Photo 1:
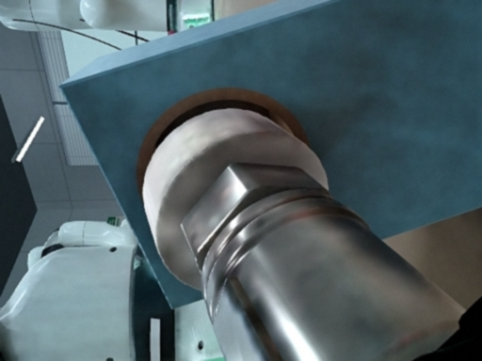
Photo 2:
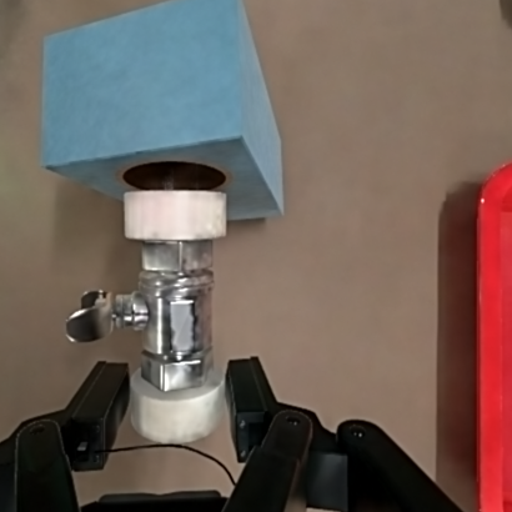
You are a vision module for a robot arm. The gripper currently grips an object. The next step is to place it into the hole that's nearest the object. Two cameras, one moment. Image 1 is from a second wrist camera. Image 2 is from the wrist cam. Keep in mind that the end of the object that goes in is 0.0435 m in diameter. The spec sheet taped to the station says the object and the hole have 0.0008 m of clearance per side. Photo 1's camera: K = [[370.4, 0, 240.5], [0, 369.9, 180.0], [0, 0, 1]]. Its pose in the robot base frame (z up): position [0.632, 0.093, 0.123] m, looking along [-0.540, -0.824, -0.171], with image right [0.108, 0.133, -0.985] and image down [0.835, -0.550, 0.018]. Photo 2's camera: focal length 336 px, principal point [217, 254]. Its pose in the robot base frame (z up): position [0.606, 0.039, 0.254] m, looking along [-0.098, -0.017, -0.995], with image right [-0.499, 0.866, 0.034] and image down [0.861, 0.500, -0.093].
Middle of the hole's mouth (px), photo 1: [227, 176]
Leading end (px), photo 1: [223, 185]
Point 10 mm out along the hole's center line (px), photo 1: [232, 191]
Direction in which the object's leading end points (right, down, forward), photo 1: [-0.37, -0.43, 0.83]
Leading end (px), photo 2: [175, 193]
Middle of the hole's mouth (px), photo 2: [175, 179]
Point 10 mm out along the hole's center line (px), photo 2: [175, 202]
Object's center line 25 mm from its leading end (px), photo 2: [176, 250]
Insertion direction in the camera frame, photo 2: [-0.02, -1.00, 0.09]
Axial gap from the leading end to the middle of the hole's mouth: 7 mm
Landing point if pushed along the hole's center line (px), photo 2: [175, 178]
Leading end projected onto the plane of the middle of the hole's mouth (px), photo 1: [220, 175]

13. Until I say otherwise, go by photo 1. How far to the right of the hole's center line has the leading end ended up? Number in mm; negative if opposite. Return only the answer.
-2

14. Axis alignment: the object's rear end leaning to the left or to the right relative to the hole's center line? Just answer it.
Right

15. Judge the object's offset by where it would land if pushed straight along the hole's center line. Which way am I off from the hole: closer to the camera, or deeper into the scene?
Closer to the camera.

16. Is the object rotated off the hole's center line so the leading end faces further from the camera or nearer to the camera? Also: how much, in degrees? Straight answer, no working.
5° nearer

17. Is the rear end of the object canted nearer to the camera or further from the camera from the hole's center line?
Further
